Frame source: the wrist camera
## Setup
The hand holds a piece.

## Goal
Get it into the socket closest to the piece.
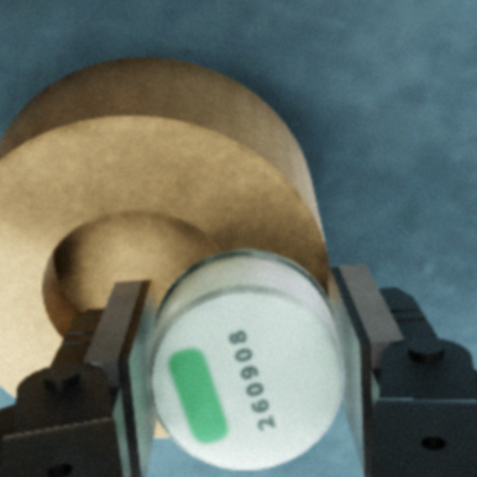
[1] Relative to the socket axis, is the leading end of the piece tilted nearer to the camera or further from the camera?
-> further
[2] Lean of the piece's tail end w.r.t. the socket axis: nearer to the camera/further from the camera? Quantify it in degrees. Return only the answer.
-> nearer, 15°
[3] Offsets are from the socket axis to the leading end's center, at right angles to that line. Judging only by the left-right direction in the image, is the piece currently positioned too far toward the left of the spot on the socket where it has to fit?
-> No
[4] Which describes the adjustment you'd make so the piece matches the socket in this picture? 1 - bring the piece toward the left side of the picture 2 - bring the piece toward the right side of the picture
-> 1
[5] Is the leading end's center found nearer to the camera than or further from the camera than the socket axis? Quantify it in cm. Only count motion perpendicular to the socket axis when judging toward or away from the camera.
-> further, 0.34 cm
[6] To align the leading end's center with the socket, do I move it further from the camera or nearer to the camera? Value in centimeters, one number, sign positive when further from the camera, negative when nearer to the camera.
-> -0.34
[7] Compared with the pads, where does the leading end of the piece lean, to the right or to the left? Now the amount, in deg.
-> 0°
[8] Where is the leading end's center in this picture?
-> [245, 335]
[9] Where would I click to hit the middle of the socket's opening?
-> [140, 295]
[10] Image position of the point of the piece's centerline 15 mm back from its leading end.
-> [246, 369]
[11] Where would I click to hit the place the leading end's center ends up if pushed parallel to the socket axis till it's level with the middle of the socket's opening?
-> [244, 314]
